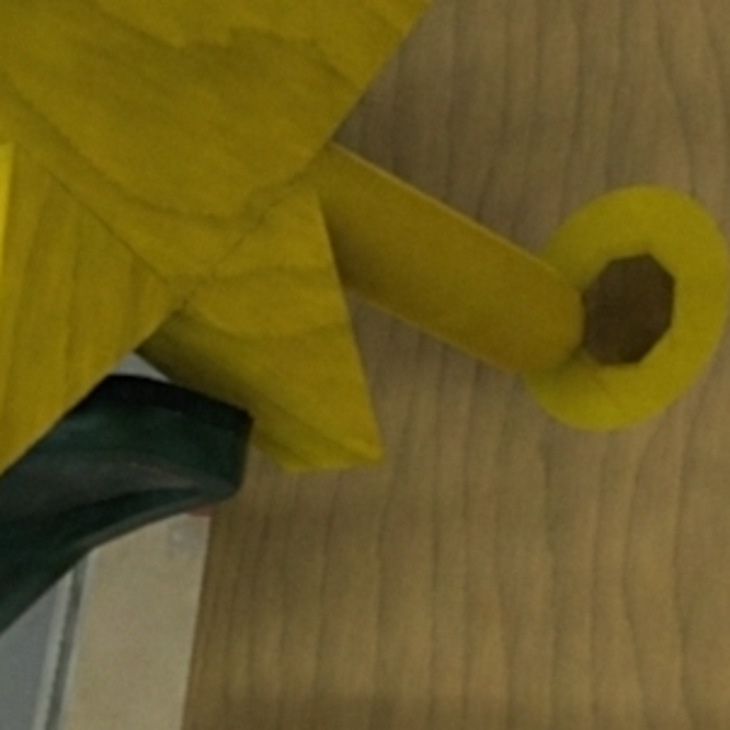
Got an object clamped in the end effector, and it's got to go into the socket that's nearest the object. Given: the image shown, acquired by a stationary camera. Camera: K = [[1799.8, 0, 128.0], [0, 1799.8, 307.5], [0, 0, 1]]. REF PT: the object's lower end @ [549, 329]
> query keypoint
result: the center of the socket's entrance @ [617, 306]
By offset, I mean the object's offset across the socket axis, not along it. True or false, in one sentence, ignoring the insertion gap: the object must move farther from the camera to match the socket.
False, it must not move farther from the camera.
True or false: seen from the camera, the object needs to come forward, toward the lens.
True
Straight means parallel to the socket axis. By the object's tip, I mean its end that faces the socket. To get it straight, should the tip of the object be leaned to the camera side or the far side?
Lean it 3° to the camera side.
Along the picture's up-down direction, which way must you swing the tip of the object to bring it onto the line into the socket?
Upward
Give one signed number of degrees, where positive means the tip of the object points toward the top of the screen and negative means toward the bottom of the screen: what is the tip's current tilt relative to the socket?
-2
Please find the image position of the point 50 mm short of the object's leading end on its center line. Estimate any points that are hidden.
[181, 134]
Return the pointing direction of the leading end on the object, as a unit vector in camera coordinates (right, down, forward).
[0.72, 0.31, 0.62]
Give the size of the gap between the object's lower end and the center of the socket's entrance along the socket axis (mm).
2 mm
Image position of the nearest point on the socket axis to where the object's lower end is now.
[603, 299]
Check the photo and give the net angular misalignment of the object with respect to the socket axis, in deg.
3 deg
